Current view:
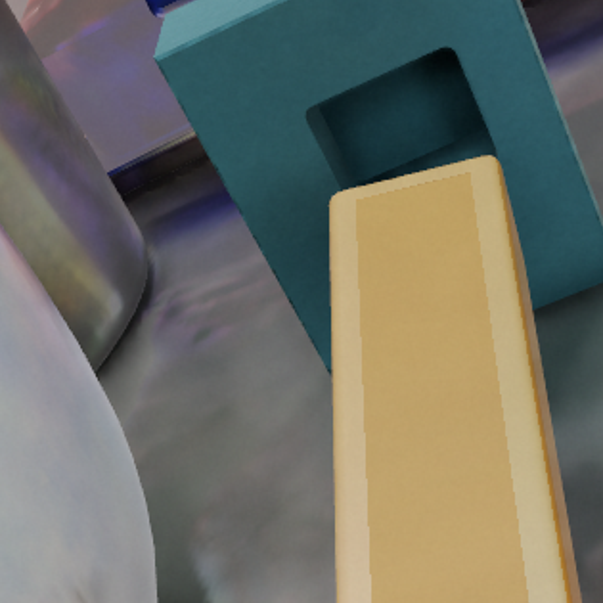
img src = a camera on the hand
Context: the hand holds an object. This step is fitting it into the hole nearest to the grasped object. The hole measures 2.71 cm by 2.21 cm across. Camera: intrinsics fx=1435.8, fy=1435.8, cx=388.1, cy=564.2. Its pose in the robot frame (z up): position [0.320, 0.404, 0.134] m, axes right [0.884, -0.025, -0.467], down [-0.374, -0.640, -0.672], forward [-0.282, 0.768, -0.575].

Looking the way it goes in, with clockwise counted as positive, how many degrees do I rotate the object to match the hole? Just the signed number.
-9
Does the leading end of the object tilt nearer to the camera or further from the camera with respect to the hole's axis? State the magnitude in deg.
nearer, 9°
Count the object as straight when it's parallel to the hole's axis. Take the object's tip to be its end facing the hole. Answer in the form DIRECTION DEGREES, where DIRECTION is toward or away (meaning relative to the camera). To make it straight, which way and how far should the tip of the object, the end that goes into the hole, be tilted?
away 9
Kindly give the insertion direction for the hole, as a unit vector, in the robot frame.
[0.00, 1.00, 0.00]
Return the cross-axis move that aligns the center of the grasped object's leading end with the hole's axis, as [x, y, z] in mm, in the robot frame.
[-2.4, 0.0, 1.0]
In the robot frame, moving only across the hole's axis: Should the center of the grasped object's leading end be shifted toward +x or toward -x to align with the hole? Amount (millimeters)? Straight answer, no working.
-x, 2.4 mm
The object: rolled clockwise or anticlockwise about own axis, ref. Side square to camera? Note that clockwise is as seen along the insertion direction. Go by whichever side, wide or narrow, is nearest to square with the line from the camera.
anticlockwise
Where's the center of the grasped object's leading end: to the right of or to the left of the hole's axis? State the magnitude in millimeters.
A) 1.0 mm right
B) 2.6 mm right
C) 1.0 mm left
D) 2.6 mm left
B
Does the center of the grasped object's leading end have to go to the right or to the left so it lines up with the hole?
left
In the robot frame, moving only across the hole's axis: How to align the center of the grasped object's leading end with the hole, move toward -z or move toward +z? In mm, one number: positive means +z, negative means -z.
1.0
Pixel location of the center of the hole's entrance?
(402,136)
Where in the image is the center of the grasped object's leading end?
(427,226)
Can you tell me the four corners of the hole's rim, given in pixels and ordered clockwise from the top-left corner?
(301,110), (451,43), (501,160), (357,221)
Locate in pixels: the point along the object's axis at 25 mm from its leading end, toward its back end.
(437,332)
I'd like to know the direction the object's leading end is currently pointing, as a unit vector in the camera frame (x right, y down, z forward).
[-0.04, -0.75, 0.66]
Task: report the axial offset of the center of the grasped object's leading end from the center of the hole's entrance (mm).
33.7 mm
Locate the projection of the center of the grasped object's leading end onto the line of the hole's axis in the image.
(409,228)
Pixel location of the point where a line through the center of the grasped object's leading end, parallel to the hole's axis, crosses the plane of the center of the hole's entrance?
(418,134)
